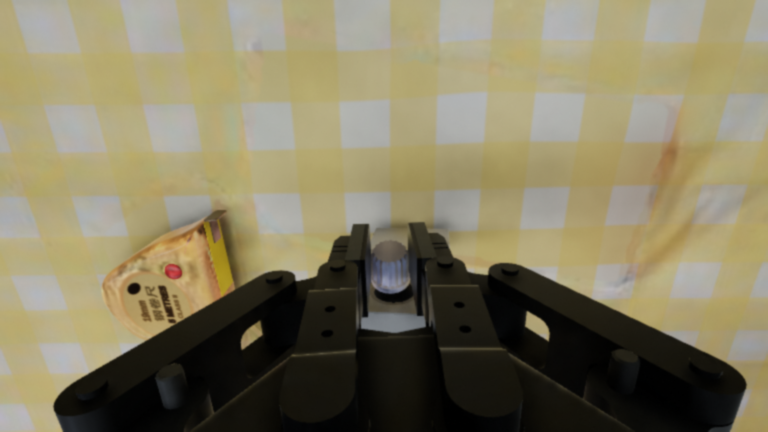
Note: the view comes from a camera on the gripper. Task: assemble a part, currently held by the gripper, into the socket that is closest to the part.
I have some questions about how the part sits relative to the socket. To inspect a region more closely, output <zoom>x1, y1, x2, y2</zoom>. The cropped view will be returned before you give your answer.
<zoom>340, 230, 450, 340</zoom>
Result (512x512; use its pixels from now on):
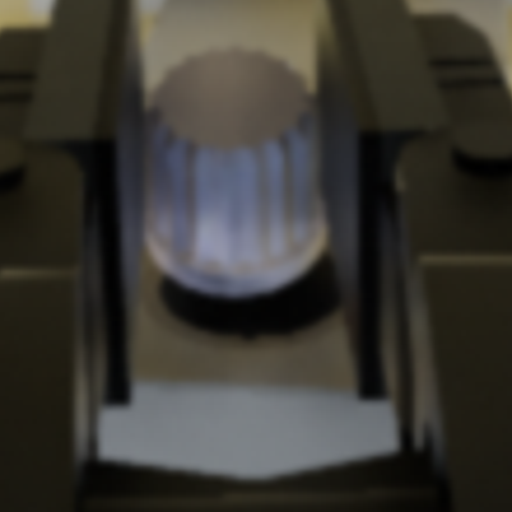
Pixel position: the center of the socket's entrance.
[254, 285]
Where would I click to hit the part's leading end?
[235, 226]
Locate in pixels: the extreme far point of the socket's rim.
[251, 238]
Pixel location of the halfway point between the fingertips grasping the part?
[231, 99]
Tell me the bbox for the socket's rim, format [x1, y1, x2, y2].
[159, 238, 348, 337]
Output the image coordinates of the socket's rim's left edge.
[159, 288]
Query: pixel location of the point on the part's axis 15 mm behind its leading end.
[231, 108]
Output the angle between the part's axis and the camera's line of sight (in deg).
44°
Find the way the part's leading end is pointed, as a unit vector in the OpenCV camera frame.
[0.03, 0.80, 0.60]
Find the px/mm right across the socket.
10.5
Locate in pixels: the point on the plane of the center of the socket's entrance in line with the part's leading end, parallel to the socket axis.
[238, 286]
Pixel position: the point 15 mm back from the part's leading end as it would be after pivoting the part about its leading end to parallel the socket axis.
[230, 80]
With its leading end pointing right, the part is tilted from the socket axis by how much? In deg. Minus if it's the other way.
0
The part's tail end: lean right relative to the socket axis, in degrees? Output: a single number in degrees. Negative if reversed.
0
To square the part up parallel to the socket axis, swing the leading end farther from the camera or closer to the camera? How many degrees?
Closer, 17°
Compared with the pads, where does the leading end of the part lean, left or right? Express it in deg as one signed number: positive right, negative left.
0
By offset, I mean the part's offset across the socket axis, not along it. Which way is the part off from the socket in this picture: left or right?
left
